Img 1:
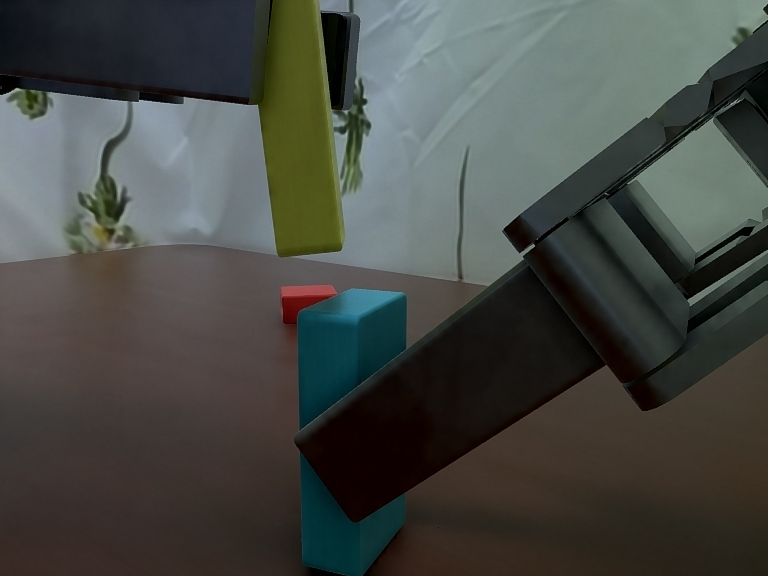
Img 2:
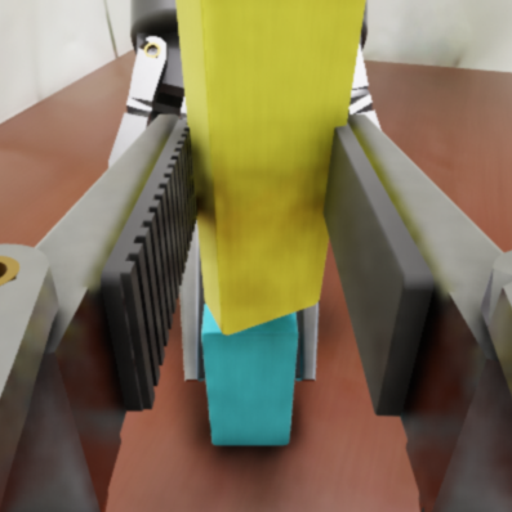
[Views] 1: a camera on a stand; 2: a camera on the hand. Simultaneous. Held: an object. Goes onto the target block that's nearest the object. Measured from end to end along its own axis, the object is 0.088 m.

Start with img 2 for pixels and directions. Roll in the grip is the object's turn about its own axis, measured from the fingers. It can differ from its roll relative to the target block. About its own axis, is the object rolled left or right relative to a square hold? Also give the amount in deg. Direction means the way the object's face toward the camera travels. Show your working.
Across its leading end, its midline runs from (213, 320) to (307, 288)
Square in the fingers, that would run from (210, 303) to (314, 304)
So it's rolled about 25° right
Answer: 25° right

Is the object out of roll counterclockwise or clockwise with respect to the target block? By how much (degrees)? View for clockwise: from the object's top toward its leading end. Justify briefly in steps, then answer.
Across its leading end, its midline runs from (213, 320) to (307, 288)
Matched to the target block, that would run from (209, 304) to (314, 303)
So it's rolled about 24° counterclockwise
Answer: 24° counterclockwise

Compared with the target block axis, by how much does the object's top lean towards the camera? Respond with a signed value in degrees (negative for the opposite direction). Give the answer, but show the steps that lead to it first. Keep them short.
Leading end at (262, 304)
50 mm back along its center line: (266, 133)
If it were straight, that would be at (264, 122)
The difference has a component of 10.1 px closer to the camera
At about 2.01 px/mm, that's 10.1 / 2.01 = 5.0 mm
Its top leans asin(5.0 / 50) = 6° that way, so its leading end points farther from the camera
Answer: 6

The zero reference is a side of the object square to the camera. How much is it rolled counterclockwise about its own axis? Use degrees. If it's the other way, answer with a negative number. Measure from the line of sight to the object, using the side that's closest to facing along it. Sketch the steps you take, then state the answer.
Across its leading end, its midline runs from (213, 320) to (307, 288)
Square to the camera, that would run from (210, 302) to (314, 305)
So it's rolled about 27° counterclockwise
Answer: 27

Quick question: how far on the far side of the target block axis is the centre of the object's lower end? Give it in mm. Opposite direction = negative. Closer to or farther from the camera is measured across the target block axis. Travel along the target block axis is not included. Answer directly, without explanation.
-7.9

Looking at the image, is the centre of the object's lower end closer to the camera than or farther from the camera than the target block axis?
Closer
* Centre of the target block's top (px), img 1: (355, 300)
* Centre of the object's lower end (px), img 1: (314, 248)
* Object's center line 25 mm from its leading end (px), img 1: (300, 132)
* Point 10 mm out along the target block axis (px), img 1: (354, 255)
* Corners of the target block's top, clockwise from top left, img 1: (295, 310), (351, 287), (408, 291), (359, 316)
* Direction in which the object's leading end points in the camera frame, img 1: [0.10, 0.98, 0.16]
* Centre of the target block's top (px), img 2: (249, 315)
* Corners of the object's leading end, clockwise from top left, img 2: (204, 303), (296, 273), (319, 304), (223, 338)
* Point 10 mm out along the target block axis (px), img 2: (249, 290)
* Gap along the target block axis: 11.7 mm
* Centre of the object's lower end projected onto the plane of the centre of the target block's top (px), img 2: (261, 334)
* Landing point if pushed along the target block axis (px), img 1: (315, 300)

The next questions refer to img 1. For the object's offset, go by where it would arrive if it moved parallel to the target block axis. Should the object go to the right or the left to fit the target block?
It should go to the right.

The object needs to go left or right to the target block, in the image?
Right
